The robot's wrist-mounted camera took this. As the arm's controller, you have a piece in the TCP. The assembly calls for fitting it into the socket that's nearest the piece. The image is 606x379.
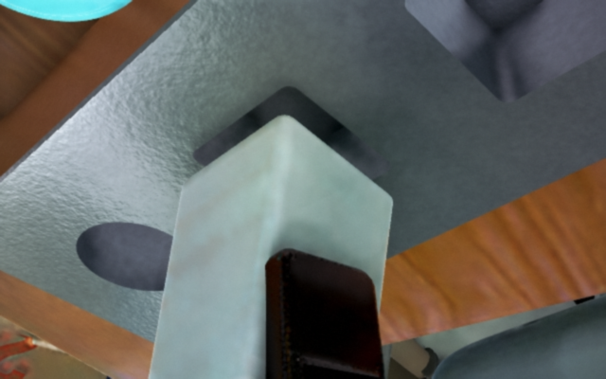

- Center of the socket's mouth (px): [291, 161]
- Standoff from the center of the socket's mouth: 18.3 mm
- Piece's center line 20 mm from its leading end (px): [276, 262]
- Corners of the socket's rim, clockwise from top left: [188, 155], [289, 82], [395, 167], [292, 224]
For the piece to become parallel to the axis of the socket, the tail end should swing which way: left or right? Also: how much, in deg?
1.3 degrees right
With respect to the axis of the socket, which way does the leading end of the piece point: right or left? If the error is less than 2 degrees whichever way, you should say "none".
none
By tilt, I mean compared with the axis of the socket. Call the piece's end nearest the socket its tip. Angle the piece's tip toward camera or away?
toward
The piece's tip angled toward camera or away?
away
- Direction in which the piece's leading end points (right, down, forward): [0.10, -0.74, 0.66]
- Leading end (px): [287, 190]
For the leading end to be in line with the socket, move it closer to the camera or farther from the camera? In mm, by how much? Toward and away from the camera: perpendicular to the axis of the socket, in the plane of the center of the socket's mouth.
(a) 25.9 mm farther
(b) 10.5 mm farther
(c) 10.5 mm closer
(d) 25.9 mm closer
b
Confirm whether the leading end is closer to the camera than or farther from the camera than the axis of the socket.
Closer
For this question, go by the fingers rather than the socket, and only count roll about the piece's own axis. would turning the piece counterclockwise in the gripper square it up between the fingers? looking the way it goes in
yes
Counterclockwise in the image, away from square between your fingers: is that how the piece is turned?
No
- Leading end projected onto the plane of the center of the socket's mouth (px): [294, 132]
